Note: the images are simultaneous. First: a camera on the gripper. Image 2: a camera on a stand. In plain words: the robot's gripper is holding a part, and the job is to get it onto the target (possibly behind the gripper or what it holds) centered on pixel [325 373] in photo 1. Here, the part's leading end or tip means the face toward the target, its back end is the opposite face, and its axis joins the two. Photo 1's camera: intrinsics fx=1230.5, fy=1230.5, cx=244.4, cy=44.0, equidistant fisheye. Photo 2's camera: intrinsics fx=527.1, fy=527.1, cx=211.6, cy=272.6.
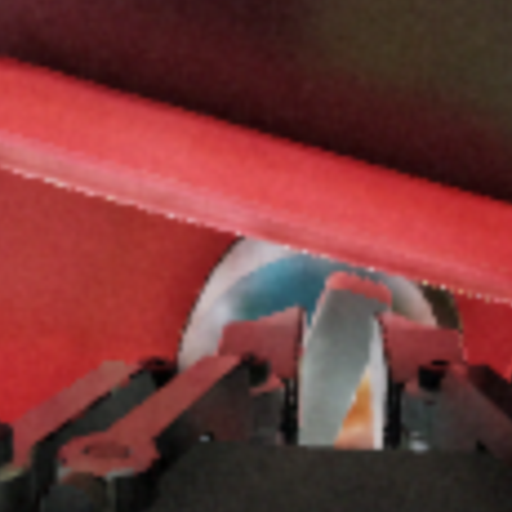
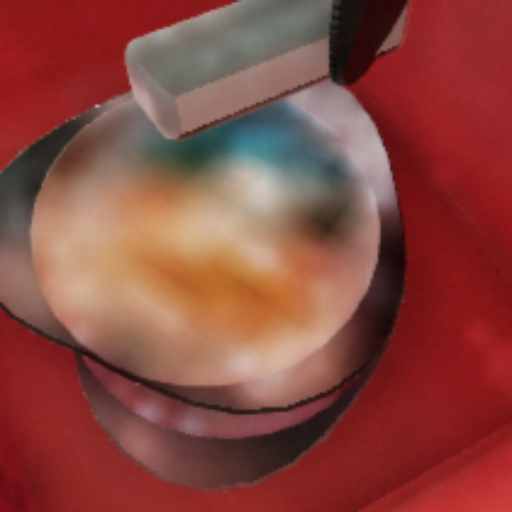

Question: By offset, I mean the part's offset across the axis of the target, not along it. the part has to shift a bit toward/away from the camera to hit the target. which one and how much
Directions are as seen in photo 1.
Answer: away, 14.0 mm
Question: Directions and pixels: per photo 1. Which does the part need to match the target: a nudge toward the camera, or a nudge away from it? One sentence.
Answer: It needs a nudge away from the camera.
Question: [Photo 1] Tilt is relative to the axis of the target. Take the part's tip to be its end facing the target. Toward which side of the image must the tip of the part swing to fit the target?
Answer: Left
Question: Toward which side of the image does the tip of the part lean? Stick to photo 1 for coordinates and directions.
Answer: Right
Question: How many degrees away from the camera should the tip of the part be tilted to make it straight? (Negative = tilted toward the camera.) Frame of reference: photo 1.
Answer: -9.2°
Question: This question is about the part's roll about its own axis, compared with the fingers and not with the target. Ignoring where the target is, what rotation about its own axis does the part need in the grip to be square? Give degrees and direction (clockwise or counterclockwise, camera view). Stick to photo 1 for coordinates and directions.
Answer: 17.6° counterclockwise
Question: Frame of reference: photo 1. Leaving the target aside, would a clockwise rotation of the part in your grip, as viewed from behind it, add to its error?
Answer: Yes
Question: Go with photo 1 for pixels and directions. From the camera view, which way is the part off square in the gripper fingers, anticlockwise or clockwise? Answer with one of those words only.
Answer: clockwise
